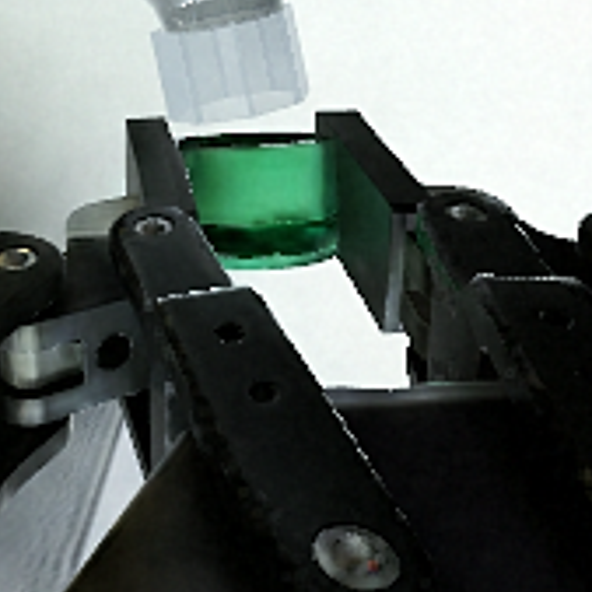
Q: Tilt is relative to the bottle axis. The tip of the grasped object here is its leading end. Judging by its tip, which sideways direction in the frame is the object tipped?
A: Right
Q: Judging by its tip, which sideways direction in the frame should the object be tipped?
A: Left
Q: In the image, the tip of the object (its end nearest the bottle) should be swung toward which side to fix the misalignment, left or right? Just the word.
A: left
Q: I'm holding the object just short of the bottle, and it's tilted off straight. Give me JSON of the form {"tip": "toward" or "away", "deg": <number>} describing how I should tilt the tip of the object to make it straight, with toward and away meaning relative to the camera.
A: {"tip": "toward", "deg": 7}
